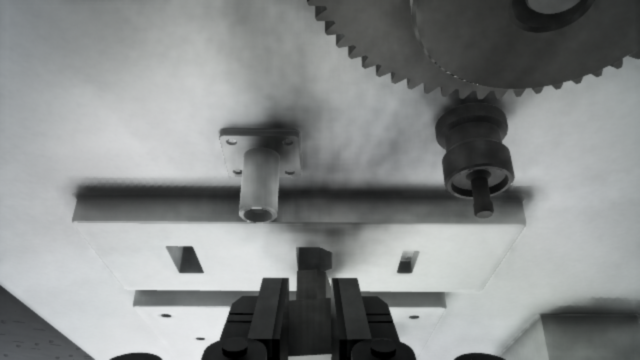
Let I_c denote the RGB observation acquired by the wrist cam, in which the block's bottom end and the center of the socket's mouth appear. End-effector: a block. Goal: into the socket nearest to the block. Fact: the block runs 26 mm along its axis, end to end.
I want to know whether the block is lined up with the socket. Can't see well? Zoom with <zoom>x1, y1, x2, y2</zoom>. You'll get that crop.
<zoom>230, 160, 430, 360</zoom>
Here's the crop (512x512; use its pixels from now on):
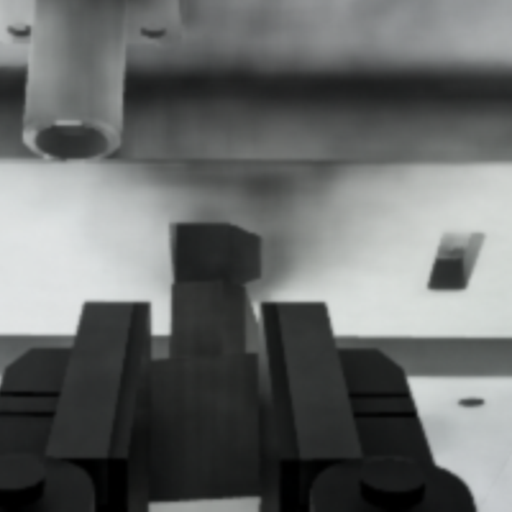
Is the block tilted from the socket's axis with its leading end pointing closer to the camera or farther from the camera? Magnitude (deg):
5° farther
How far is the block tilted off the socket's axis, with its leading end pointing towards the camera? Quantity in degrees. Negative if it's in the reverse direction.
-5
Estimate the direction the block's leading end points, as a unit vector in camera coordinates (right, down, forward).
[0.00, -0.81, 0.59]
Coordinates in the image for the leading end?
(219, 313)
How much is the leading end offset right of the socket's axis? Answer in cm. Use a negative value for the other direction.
0.04
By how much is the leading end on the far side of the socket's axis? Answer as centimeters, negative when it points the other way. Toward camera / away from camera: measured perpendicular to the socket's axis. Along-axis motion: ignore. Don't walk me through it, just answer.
0.89
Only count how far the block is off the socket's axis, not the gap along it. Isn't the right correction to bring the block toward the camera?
Yes
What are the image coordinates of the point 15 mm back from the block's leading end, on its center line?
(218, 436)
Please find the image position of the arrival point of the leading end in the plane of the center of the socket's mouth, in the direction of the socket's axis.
(219, 288)
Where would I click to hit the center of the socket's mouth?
(216, 259)
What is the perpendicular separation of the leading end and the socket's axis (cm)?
0.89
